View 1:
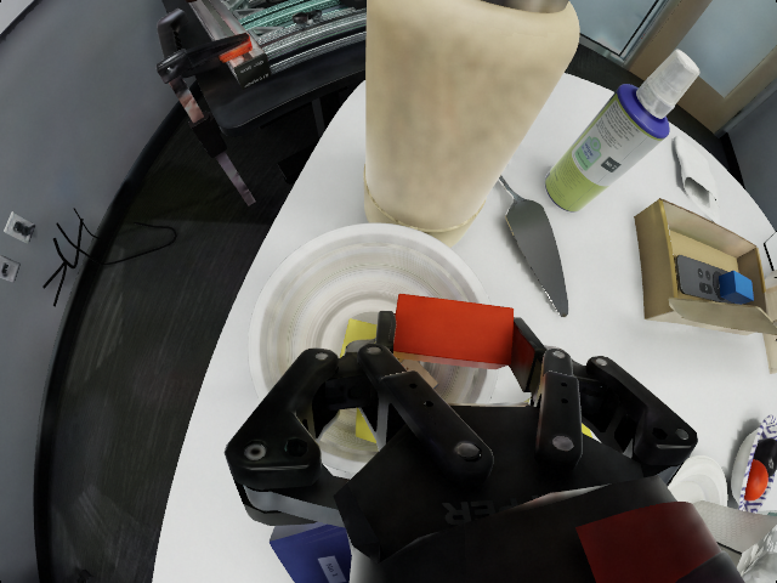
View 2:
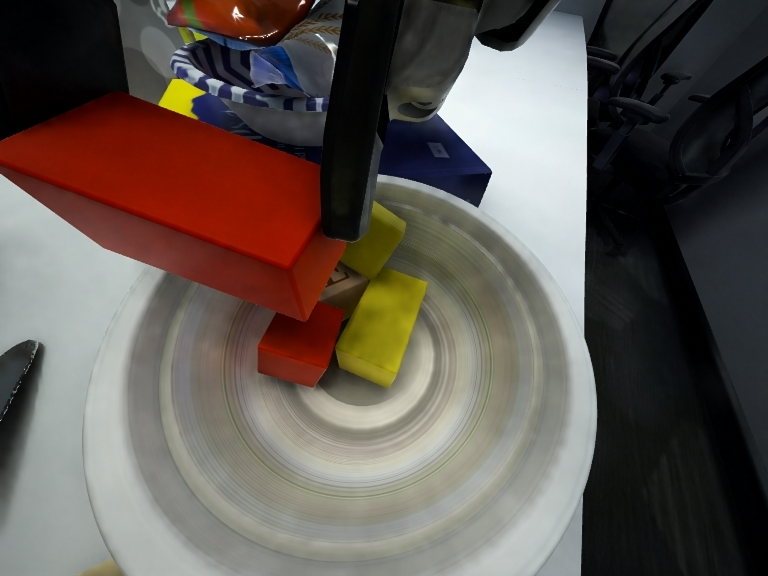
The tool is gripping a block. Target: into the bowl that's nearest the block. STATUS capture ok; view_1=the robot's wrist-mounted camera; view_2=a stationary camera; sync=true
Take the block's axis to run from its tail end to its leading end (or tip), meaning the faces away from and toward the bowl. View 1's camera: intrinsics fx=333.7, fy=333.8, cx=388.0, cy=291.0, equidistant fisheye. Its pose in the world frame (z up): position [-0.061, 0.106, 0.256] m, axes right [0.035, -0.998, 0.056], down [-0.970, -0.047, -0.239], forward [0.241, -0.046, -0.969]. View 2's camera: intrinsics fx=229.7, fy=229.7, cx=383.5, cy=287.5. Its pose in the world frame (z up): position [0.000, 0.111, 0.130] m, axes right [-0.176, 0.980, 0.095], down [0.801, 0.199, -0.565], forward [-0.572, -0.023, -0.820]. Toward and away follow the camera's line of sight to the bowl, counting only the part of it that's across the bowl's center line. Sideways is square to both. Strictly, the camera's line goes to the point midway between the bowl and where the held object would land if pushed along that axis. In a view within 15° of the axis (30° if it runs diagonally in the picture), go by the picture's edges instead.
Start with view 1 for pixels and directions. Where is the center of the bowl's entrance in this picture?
(375, 344)
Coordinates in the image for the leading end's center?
(447, 338)
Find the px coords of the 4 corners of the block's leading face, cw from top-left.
(399, 307), (500, 320), (496, 370), (391, 357)
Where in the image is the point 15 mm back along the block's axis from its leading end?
(451, 333)
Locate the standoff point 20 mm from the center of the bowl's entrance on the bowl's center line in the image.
(375, 341)
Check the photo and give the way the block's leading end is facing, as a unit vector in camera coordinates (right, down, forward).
[0.04, 0.33, 0.94]
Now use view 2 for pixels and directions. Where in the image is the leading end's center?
(237, 247)
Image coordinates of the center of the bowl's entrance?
(366, 291)
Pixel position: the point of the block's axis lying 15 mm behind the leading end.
(214, 210)
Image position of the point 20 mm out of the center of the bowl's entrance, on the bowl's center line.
(369, 253)
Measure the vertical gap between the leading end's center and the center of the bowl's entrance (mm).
14.6
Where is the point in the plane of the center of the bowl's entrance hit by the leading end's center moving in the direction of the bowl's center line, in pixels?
(255, 276)
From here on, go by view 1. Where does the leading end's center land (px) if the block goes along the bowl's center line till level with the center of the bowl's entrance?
(442, 341)
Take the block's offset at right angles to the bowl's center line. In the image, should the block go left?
Yes
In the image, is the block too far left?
No
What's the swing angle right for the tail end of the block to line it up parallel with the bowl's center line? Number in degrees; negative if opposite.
5
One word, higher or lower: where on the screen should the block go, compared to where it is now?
lower
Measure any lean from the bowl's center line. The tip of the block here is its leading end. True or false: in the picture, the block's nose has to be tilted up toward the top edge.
True
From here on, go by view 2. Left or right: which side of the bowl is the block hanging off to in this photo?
left
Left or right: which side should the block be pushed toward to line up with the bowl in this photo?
right
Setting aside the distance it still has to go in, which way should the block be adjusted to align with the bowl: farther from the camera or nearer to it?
Nearer
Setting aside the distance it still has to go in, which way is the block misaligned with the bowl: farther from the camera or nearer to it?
Farther
